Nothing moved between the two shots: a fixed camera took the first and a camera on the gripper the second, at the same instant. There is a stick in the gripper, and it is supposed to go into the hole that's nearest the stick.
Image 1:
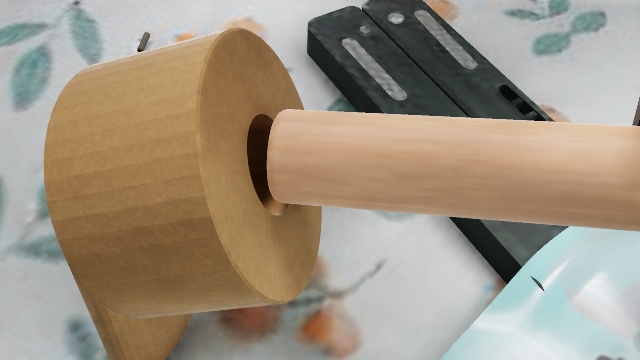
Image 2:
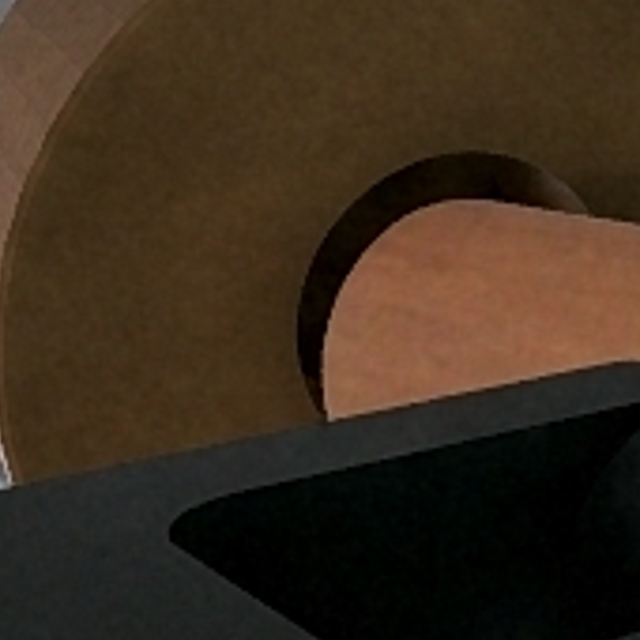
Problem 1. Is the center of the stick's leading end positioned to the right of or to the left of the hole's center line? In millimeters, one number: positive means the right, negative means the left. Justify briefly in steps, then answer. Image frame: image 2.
Leading end at (440, 347), hole at (461, 316)
Gap along the axis ≈ 3.1 mm
Pushed straight in, it lands at (429, 337)
Its miss has a component of 32.3 px to the left
Scale that way ≈ 11.07 px/mm
Offset = 32.3 / 11.07 = 2.9 mm
Answer: -2.9

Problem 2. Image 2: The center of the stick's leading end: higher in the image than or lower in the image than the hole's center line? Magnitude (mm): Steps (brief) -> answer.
Leading end at (440, 347), hole at (461, 316)
Gap along the axis ≈ 3.1 mm
Pushed straight in, it lands at (429, 337)
Its miss has a component of 17.6 px toward the bottom of the picture
Scale that way ≈ 11.16 px/mm
Offset = 17.6 / 11.16 = 1.6 mm
Answer: Lower, 1.6 mm

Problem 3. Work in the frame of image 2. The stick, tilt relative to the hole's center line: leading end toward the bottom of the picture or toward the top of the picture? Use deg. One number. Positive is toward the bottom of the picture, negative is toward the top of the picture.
4
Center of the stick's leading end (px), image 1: (276, 155)
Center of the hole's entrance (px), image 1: (270, 164)
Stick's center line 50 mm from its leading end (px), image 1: (458, 167)
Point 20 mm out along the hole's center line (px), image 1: (336, 152)
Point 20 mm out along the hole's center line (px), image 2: (543, 381)
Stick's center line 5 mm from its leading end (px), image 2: (474, 356)
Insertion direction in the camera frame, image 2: [-0.42, -0.11, 0.90]
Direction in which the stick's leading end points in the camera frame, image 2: [-0.66, -0.02, 0.75]
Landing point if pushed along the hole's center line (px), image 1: (266, 157)
